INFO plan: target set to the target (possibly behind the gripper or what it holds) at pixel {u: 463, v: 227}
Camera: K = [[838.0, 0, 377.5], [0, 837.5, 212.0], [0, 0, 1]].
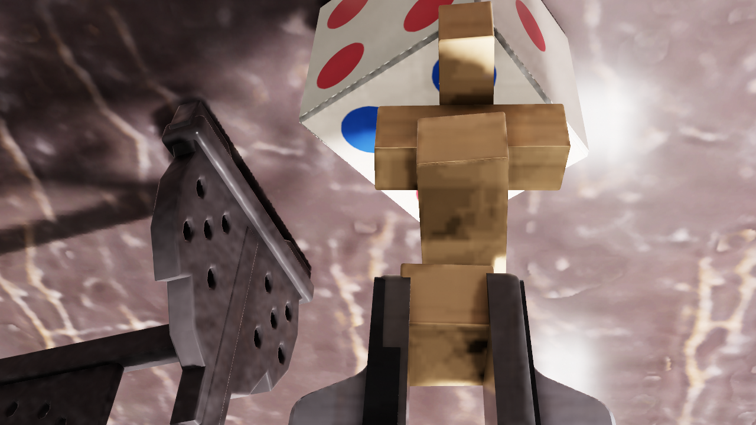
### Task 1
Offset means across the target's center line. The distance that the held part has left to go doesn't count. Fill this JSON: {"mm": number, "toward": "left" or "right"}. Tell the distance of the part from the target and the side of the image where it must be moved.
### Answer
{"mm": 3.2, "toward": "right"}
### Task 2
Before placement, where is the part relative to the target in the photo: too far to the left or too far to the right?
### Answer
It's too far to the left.
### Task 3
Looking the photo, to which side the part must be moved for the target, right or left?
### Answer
Right
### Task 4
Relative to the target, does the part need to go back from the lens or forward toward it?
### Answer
Forward toward the lens, 5.3 mm.
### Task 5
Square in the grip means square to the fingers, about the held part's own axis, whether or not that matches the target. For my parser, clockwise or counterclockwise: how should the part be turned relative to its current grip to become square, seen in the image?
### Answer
clockwise
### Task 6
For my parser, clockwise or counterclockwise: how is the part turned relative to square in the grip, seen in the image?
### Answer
counterclockwise
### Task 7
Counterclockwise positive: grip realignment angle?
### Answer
-3°
